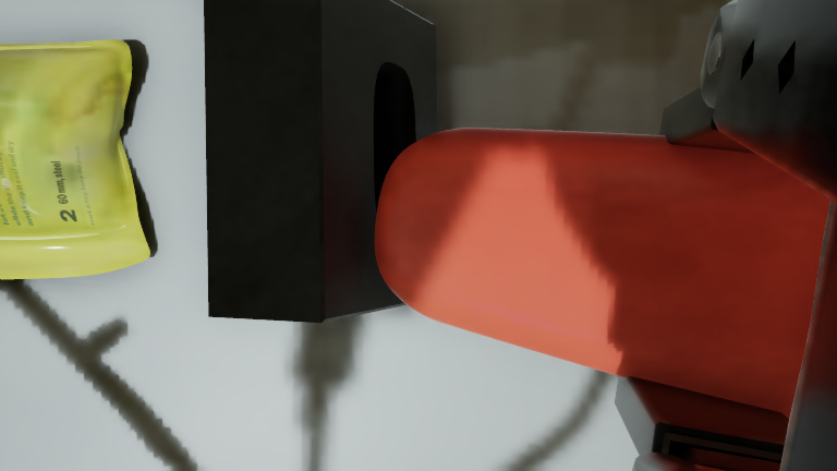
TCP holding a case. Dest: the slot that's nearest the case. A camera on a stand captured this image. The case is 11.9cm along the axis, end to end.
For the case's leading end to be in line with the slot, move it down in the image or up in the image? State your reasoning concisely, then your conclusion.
Leading end at (384, 213), slot at (396, 153)
Gap along the axis ≈ 3.8 mm
Pushed straight in, it lands at (367, 213)
Its miss has a component of 58.1 px down in the image
Scale that way ≈ 4.94 px/mm
Offset = 58.1 / 4.94 = 11.8 mm
Final answer: Up
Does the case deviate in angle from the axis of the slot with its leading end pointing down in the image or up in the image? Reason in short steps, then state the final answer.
Leading end at (384, 213)
50 mm back along its center line: (649, 259)
If it were straight, that would be at (652, 206)
The difference has a component of 53.1 px down in the image
At about 6.07 px/mm, that's 53.1 / 6.07 = 8.7 mm
Its back end leans asin(8.7 / 50) = 10° that way, so its leading end points up in the image
Final answer: Up
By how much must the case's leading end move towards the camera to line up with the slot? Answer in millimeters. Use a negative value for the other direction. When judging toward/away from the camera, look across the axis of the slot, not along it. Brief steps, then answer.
Leading end at (384, 213), slot at (396, 153)
Gap along the axis ≈ 3.8 mm
Pushed straight in, it lands at (367, 213)
Its miss has a component of 31.3 px towards the camera
Scale that way ≈ 2.41 px/mm
Offset = 31.3 / 2.41 = 13.0 mm
Final answer: -13.0
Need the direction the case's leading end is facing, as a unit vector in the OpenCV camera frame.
[-0.89, -0.17, 0.42]
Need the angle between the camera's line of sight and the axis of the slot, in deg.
62
